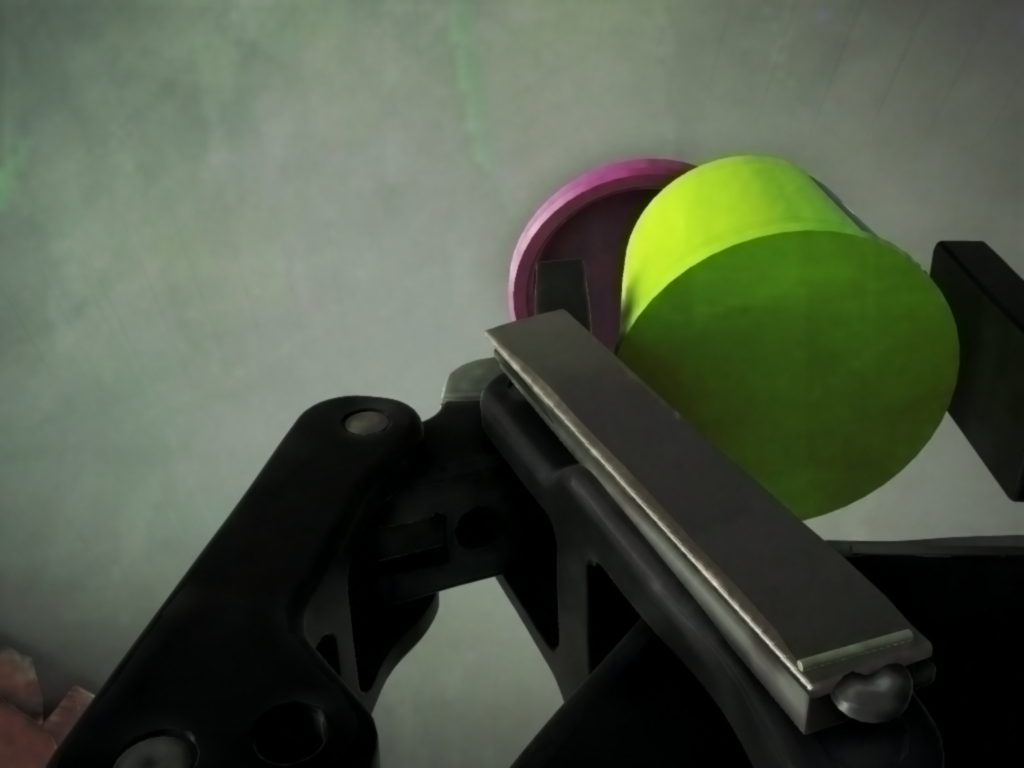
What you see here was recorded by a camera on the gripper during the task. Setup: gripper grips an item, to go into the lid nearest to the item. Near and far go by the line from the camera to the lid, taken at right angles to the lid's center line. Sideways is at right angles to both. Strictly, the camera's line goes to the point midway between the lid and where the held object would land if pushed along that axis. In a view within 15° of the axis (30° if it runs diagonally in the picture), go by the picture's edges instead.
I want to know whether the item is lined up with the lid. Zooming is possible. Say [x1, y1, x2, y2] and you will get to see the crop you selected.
[444, 0, 1024, 580]
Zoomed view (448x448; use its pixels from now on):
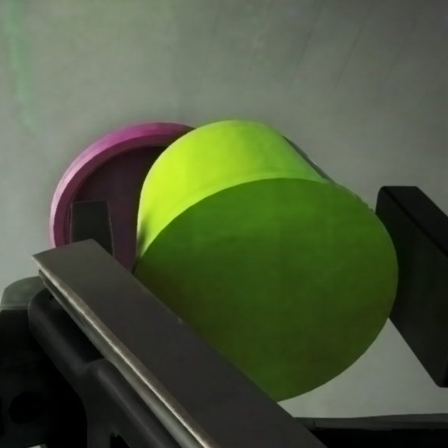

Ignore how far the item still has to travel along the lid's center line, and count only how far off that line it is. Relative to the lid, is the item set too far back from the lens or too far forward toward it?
Too far forward toward the lens, 9 mm.

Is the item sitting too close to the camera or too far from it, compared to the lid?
Too close

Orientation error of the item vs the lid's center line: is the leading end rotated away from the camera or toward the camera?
Away

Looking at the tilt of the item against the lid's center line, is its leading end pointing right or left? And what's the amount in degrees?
Left, 1°
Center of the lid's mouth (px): [150, 224]
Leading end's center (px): [223, 197]
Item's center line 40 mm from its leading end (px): [261, 278]
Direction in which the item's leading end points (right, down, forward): [0.00, -0.47, 0.88]
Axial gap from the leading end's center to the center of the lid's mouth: 17 mm
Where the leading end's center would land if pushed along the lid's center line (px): [210, 169]
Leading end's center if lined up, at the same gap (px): [158, 255]
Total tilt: 2°
